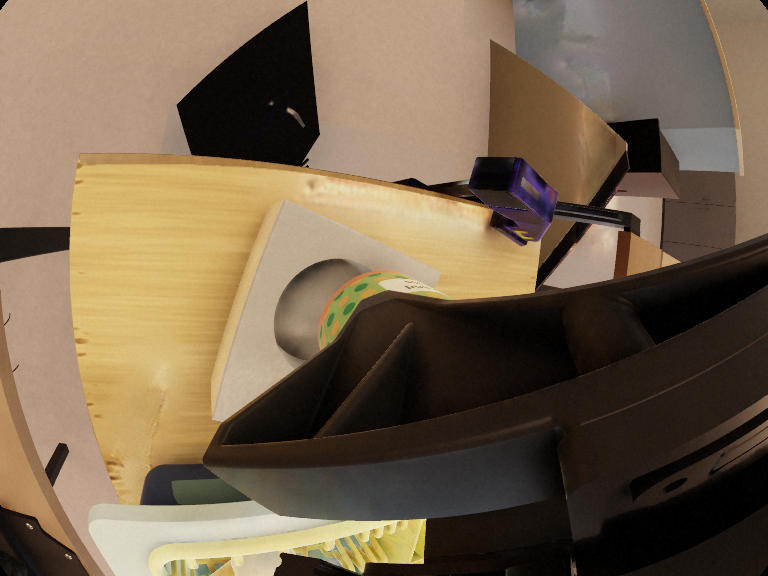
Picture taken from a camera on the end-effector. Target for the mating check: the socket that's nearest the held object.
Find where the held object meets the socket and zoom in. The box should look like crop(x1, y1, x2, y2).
crop(210, 180, 470, 440)
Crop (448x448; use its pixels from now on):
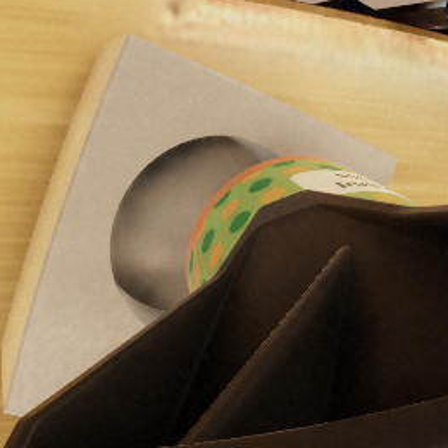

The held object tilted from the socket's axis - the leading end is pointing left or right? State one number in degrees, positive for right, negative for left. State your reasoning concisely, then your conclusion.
Leading end at (291, 259)
10 mm back along its center line: (303, 273)
If it were straight, that would be at (308, 269)
The difference has a component of 4.2 px left
At about 3.32 px/mm, that's 4.2 / 3.32 = 1.3 mm
Its tail end leans asin(1.3 / 10) = 7° that way, so its leading end points right
Answer: +7

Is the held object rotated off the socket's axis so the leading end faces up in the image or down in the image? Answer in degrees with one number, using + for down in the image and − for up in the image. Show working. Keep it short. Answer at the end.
Leading end at (291, 259)
10 mm back along its center line: (303, 273)
If it were straight, that would be at (308, 269)
The difference has a component of 3.1 px down in the image
At about 3.49 px/mm, that's 3.1 / 3.49 = 0.9 mm
Its tail end leans asin(0.9 / 10) = 5° that way, so its leading end points up in the image
Answer: -5

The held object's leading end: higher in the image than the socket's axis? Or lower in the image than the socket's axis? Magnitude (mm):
3.3 mm lower

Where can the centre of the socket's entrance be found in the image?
(218, 245)

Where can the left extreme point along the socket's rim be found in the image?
(110, 259)

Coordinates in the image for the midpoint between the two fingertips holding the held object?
(352, 303)

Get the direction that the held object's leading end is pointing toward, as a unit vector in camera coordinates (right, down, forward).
[-0.35, -0.26, 0.90]

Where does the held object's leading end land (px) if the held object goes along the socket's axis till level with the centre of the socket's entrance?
(273, 248)

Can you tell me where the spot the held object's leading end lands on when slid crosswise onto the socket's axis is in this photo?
(233, 256)

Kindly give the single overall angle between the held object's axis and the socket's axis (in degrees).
9
